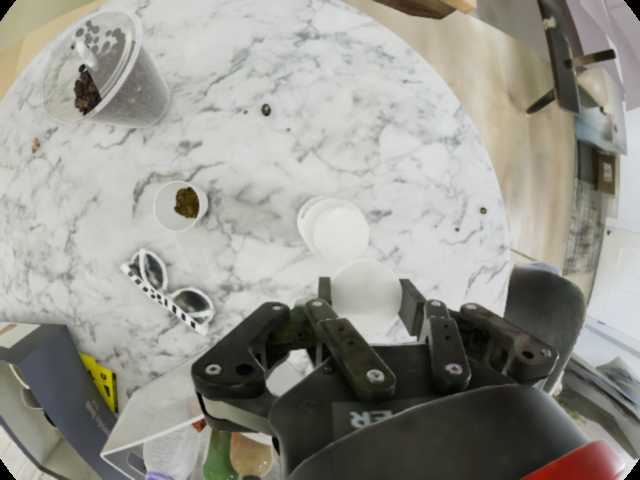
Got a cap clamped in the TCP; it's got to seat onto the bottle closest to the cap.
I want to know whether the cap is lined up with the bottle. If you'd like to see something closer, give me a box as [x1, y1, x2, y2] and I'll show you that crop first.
[250, 170, 450, 370]
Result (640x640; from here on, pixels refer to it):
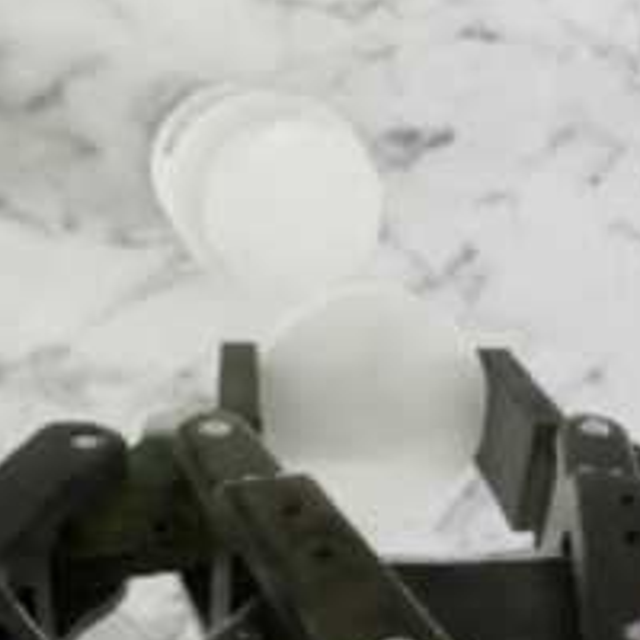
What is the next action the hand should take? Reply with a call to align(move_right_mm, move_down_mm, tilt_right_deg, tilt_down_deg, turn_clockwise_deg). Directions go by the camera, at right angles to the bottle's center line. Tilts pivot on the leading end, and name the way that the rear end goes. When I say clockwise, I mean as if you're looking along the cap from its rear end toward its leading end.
align(-4.5, -32.1, 9, 9, 0)
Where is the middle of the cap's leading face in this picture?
[360, 397]
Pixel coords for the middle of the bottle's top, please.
[299, 212]
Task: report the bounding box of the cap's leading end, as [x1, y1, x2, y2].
[244, 283, 470, 504]
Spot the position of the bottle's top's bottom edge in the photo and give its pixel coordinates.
[297, 297]
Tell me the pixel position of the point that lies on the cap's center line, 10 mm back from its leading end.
[368, 410]
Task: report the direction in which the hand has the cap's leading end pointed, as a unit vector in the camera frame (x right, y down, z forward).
[-0.01, -0.04, 1.00]
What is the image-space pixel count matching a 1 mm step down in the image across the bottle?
4.3
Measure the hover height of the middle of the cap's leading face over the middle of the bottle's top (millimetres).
34.1 mm
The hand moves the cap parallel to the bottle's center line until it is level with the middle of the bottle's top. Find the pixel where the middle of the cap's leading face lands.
[314, 343]
